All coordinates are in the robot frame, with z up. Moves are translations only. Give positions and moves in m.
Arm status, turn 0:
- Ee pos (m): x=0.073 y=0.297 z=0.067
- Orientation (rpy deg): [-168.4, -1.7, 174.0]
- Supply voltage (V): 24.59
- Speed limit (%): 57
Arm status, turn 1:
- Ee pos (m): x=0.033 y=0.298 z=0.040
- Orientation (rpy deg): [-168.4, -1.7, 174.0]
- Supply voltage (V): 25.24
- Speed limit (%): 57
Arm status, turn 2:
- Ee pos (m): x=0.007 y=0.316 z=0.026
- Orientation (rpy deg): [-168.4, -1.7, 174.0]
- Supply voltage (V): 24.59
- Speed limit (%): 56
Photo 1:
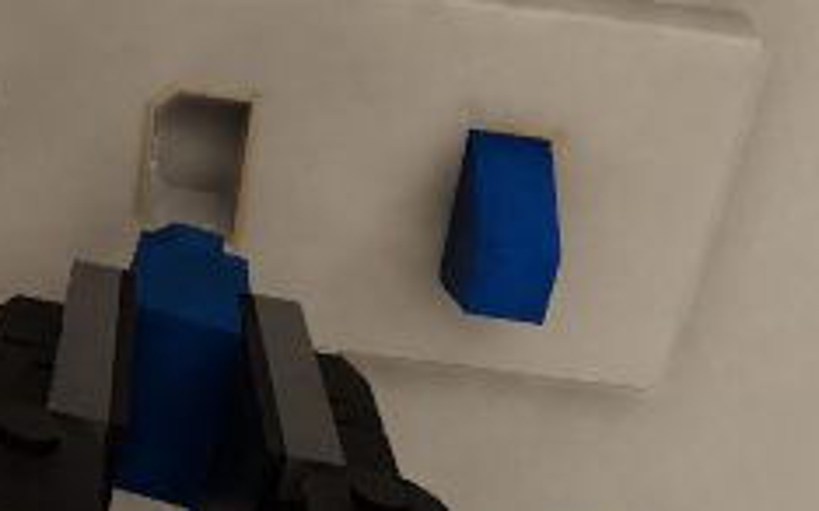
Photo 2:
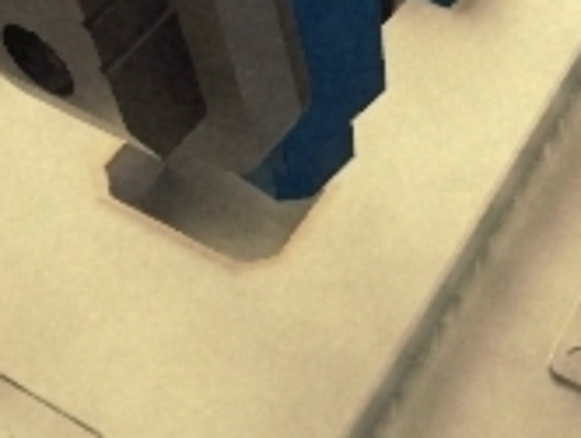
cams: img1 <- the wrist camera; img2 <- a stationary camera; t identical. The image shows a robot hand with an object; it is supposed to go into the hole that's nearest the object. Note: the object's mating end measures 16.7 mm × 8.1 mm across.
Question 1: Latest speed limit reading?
56%
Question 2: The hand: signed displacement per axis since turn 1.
x=-0.026 y=0.018 z=-0.014
